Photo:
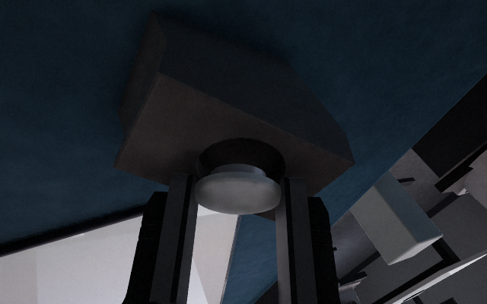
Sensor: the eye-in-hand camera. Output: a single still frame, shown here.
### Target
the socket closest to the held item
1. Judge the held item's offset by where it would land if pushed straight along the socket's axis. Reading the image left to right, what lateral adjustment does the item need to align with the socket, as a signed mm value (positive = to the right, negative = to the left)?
+0.9 mm
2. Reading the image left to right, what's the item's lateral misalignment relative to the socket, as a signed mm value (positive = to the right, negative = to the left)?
-0.9 mm
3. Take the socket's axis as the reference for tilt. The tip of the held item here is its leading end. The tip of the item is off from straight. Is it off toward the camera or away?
toward
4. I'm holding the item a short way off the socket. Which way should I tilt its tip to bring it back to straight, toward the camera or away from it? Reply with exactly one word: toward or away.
away
